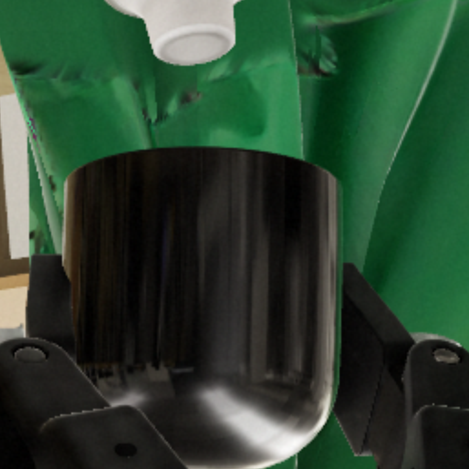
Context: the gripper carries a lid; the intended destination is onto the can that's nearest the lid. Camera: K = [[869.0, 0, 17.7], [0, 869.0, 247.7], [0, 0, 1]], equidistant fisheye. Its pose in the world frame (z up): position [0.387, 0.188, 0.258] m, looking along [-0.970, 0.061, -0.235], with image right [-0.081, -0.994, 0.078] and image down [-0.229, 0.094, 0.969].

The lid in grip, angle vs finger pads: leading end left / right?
right
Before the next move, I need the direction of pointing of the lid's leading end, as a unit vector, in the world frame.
[0.02, -0.15, -0.99]
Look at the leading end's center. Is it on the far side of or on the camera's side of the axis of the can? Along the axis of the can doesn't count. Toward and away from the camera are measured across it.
far side
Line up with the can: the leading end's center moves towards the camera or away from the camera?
towards
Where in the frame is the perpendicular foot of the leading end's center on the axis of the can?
(213, 166)
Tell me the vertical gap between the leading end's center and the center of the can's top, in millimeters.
23.2
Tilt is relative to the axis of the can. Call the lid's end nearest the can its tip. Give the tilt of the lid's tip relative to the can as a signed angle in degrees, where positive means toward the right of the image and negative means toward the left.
+8.4°
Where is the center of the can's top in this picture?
(194, 48)
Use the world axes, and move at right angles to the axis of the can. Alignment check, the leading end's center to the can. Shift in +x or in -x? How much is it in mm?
14.3 mm +x
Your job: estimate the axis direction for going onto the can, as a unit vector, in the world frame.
[0.00, 0.00, -1.00]
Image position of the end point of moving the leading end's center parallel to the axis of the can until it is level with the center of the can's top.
(186, 80)
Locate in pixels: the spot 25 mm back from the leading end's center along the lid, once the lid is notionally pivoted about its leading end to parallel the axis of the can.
(220, 319)
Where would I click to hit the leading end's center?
(203, 190)
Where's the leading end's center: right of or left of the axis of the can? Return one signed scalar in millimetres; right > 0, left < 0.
-2.5
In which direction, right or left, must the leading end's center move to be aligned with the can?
right
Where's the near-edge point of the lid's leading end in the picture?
(195, 145)
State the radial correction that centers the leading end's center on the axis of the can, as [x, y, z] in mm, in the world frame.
[14.3, -0.1, 0.0]
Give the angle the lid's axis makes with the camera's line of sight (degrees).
74.0
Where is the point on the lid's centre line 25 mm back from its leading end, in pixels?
(200, 320)
